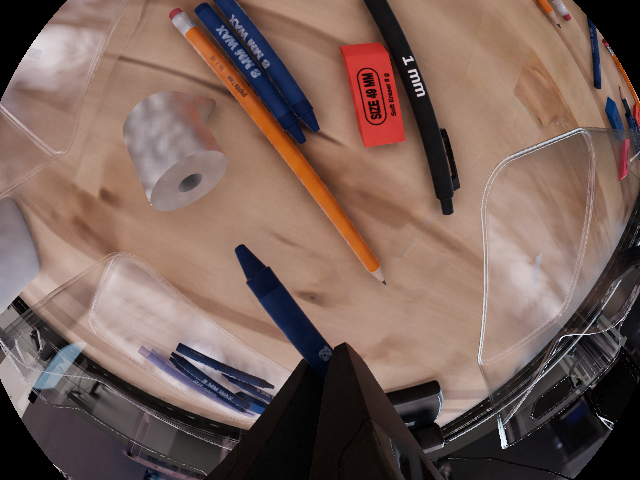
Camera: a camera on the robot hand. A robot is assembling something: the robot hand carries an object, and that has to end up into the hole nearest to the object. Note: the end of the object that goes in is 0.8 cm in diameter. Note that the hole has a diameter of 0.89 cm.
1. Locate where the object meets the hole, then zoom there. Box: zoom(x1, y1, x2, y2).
zoom(80, 80, 330, 330)
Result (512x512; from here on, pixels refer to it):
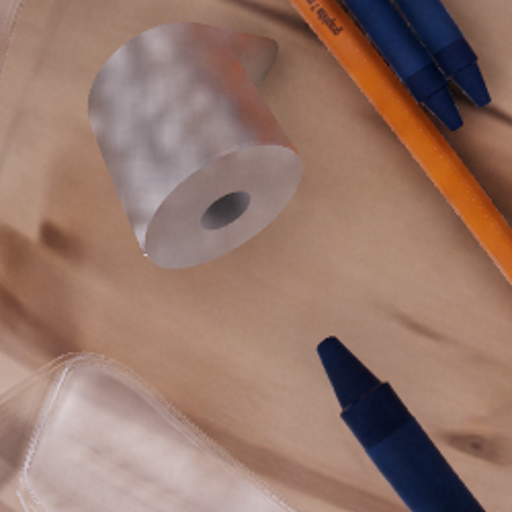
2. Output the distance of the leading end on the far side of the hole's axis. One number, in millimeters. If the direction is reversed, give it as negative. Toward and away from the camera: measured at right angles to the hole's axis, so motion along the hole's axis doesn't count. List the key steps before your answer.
Leading end at (324, 341), hole at (225, 211)
Gap along the axis ≈ 26.7 mm
Pushed straight in, it lands at (230, 192)
Its miss has a component of 13.2 px towards the camera
Scale that way ≈ 3.15 px/mm
Offset = 13.2 / 3.15 = 4.2 mm
So: -4.2
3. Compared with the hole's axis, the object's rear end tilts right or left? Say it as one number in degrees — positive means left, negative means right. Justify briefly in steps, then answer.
Leading end at (324, 341)
20 mm back along its center line: (410, 463)
If it were straight, that would be at (412, 462)
The difference has a component of 1.2 px left
At about 7.39 px/mm, that's 1.2 / 7.39 = 0.2 mm
Its rear end leans asin(0.2 / 20) = 1° that way, so its leading end points right
So: +1
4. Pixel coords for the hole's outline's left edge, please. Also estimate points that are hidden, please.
(202, 227)
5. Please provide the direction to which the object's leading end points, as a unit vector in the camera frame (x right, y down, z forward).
[-0.58, -0.82, -0.02]
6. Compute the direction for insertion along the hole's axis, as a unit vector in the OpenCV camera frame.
[-0.59, -0.81, 0.00]
